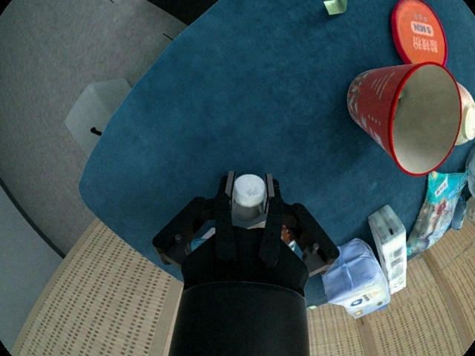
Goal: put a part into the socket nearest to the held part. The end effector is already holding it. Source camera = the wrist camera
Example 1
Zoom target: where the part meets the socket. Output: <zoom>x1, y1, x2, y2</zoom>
<zoom>210, 150, 310, 250</zoom>
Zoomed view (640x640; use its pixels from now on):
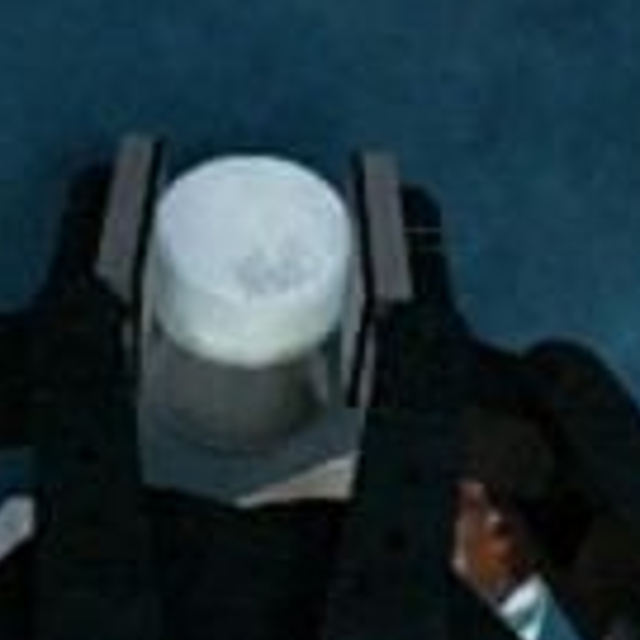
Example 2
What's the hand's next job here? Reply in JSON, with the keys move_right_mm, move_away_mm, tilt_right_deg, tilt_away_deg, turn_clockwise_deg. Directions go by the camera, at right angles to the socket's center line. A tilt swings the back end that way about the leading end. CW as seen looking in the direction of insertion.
{"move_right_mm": -0.1, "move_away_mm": 0.2, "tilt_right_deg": 1, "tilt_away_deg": 3, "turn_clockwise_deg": 0}
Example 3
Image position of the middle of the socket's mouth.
[238, 375]
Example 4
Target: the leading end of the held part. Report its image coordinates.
[247, 291]
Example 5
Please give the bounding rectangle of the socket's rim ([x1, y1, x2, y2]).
[147, 307, 328, 449]
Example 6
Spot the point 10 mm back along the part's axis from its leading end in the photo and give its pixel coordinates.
[250, 250]
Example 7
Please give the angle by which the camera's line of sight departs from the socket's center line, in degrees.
39 degrees
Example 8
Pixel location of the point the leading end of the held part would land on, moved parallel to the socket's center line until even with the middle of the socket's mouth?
[238, 376]
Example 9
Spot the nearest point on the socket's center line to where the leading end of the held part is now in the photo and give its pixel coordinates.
[247, 290]
